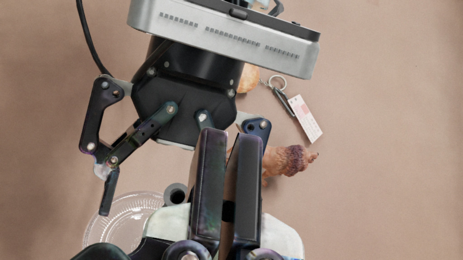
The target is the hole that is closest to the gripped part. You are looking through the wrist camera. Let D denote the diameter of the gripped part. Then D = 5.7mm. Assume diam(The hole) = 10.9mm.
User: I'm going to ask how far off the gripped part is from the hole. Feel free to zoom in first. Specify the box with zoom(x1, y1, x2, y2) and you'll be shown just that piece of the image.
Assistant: zoom(150, 160, 250, 260)
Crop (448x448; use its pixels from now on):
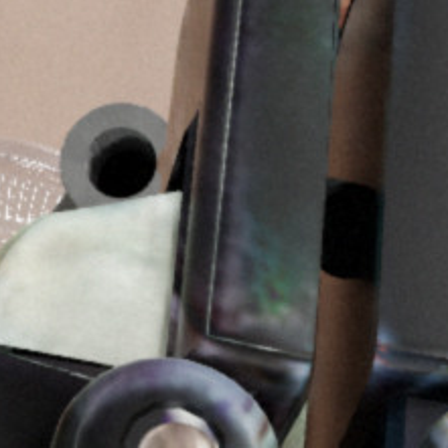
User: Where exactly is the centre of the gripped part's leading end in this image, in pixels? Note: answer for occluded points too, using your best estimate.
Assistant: [177, 164]
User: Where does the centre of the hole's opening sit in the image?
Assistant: [120, 162]
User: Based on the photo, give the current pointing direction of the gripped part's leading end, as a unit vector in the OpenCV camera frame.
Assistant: [-0.14, 0.11, 0.98]
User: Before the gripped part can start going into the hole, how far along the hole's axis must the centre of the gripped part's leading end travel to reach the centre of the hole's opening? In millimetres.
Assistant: Unclear when looking along the axis: roughly 4 to 40 mm. A look from the side would help.
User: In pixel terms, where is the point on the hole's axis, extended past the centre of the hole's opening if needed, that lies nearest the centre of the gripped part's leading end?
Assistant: [110, 140]
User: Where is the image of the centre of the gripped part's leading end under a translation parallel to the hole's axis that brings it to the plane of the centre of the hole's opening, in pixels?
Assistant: [182, 183]
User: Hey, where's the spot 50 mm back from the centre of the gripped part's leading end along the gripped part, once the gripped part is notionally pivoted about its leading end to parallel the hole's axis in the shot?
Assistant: [167, 121]
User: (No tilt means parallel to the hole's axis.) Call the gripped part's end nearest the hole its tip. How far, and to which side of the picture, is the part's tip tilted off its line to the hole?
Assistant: 5° to the left
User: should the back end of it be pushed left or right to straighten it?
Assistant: left
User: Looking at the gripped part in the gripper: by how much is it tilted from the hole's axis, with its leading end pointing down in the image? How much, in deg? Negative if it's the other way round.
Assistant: -7
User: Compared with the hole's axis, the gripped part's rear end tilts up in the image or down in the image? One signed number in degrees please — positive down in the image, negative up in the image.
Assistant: 7
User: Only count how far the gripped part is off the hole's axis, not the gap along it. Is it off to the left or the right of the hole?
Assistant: right
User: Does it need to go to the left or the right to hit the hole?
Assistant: left
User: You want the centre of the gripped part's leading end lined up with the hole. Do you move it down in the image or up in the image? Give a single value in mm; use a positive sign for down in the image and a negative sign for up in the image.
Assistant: -3.2
